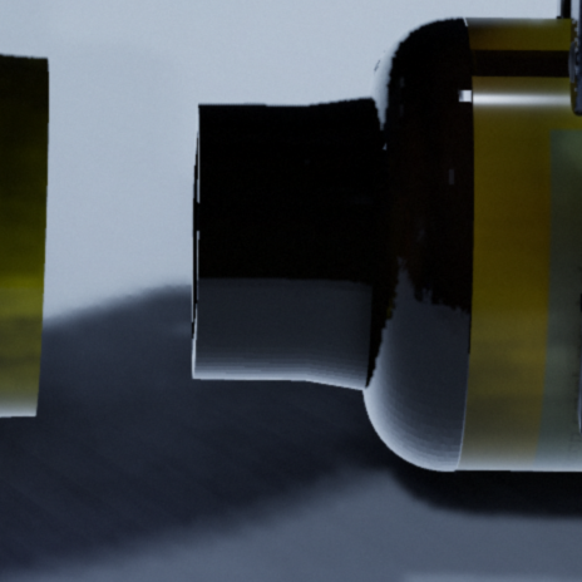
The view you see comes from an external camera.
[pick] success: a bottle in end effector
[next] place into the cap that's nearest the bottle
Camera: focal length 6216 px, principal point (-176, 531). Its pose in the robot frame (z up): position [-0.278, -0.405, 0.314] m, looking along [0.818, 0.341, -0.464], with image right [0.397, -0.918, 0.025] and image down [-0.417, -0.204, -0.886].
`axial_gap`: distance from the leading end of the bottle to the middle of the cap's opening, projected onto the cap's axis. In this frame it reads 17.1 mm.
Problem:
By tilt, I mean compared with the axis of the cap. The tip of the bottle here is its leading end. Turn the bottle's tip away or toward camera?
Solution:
toward
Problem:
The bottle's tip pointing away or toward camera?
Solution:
away
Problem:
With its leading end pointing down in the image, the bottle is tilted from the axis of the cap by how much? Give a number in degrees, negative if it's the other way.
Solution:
1
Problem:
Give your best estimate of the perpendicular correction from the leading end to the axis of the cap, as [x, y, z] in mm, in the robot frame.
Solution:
[-0.8, -0.3, 0.3]
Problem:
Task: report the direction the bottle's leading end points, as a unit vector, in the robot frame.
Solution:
[-0.36, 0.93, -0.03]
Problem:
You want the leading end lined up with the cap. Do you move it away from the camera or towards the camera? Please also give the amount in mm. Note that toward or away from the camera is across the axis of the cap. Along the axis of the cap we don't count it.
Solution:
Unclear from this view: probably between 15 mm towards and 7 mm away. A closer look or another angle would help.
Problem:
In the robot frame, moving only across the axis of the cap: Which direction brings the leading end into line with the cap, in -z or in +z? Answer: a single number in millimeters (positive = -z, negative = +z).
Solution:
0
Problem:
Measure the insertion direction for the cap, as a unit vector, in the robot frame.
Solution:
[-0.38, 0.93, 0.00]
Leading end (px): (195, 240)
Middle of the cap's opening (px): (40, 235)
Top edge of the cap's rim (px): (46, 66)
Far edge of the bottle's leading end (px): (192, 240)
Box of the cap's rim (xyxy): [33, 68, 48, 402]
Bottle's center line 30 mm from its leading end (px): (468, 244)
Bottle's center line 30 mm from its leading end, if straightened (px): (467, 249)
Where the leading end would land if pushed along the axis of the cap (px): (40, 235)
